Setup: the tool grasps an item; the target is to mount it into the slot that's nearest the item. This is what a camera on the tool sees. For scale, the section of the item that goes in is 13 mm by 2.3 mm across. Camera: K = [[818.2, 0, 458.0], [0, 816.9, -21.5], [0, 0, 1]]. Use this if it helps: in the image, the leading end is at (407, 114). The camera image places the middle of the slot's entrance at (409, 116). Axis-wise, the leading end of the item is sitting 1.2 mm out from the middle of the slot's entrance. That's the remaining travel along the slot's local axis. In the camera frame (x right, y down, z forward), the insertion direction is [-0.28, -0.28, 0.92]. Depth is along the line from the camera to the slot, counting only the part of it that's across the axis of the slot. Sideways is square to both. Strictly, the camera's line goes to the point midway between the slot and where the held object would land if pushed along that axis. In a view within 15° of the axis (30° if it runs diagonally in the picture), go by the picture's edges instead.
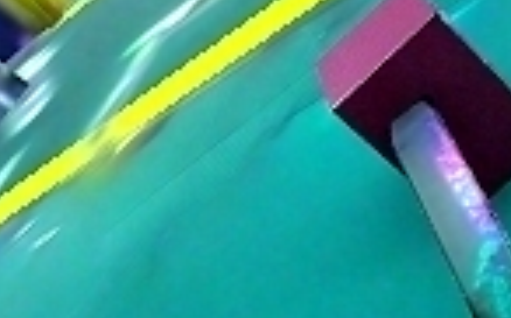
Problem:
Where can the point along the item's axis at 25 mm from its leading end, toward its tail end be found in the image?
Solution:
(436, 169)

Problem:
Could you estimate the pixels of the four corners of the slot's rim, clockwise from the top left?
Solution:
(382, 132), (426, 91), (436, 100), (392, 141)

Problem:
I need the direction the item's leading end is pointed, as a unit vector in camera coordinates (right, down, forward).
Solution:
[-0.30, -0.32, 0.90]

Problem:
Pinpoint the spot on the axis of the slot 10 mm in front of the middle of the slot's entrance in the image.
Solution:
(419, 135)

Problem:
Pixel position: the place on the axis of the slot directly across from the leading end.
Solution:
(410, 118)

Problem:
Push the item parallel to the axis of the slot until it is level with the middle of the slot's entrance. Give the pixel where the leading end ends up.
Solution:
(406, 112)

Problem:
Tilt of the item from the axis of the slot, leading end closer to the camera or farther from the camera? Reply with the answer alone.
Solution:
closer

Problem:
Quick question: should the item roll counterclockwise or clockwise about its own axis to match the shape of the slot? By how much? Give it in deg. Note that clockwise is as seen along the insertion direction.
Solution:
6° counterclockwise

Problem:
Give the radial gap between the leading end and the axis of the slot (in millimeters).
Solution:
1.6
